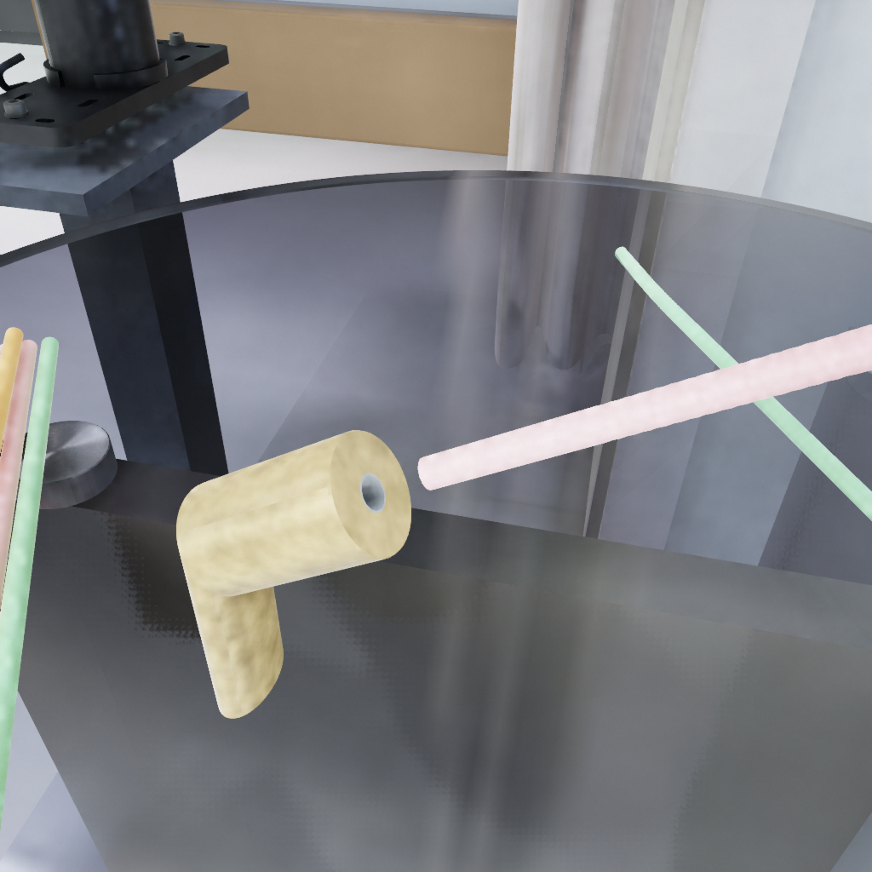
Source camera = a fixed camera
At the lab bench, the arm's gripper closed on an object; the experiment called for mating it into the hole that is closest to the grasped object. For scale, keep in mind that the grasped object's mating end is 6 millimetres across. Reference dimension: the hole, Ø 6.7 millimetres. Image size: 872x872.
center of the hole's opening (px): (373, 493)
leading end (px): (426, 473)
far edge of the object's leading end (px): (434, 471)
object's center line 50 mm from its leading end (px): (716, 391)
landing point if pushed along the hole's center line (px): (371, 490)
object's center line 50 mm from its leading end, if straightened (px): (712, 387)
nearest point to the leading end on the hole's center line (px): (428, 476)
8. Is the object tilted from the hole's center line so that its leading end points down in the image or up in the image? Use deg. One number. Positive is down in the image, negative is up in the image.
-0.8
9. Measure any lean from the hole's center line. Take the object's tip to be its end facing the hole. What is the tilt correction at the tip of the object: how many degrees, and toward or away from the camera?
3.0° away from the camera
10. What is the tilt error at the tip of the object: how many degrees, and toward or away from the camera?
3.0° toward the camera
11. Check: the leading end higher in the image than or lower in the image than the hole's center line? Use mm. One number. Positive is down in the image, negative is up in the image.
-0.6
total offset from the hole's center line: 0.7 mm
